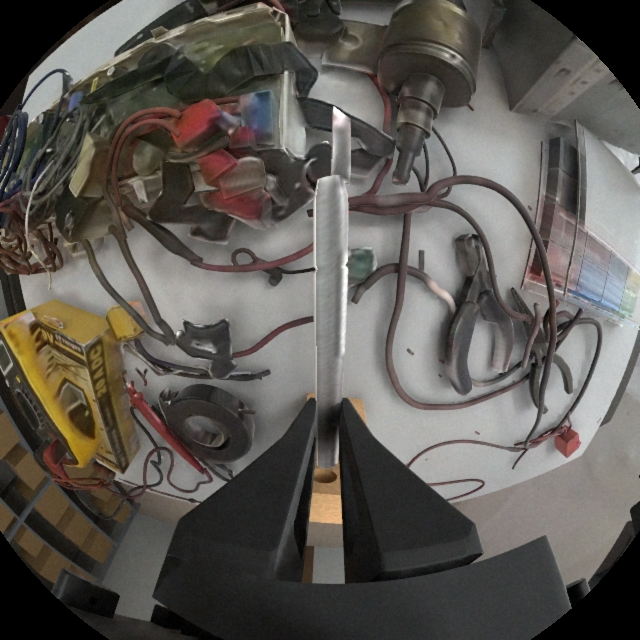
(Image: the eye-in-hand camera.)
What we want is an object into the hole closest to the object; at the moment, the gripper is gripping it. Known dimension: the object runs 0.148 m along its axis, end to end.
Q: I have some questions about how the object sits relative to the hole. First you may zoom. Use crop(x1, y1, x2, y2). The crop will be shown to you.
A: crop(270, 400, 380, 510)
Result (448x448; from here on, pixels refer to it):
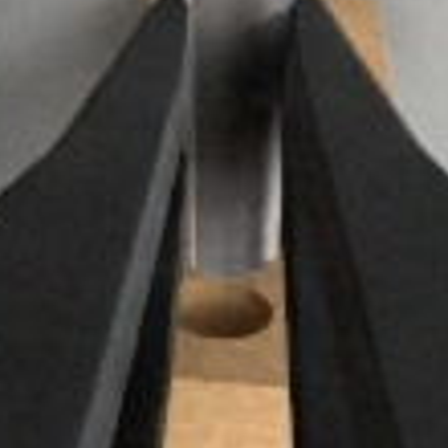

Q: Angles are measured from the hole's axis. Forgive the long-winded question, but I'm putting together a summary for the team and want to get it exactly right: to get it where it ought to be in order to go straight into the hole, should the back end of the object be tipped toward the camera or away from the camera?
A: Away

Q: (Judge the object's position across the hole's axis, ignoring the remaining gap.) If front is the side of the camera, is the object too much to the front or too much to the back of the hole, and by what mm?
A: Too much to the back, 2.1 mm.

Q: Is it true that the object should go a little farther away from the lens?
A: No

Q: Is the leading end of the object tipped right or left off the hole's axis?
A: right

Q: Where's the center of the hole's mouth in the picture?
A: (215, 307)

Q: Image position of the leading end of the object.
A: (229, 267)

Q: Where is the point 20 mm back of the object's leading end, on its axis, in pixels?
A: (232, 173)

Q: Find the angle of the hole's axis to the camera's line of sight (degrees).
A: 37 degrees

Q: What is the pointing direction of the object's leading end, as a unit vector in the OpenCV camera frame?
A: [0.00, 0.90, 0.43]

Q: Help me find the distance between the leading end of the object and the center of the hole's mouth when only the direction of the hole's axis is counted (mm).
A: 6.5 mm

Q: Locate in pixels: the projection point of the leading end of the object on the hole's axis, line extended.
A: (224, 278)

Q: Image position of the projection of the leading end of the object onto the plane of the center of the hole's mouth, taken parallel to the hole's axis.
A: (221, 296)
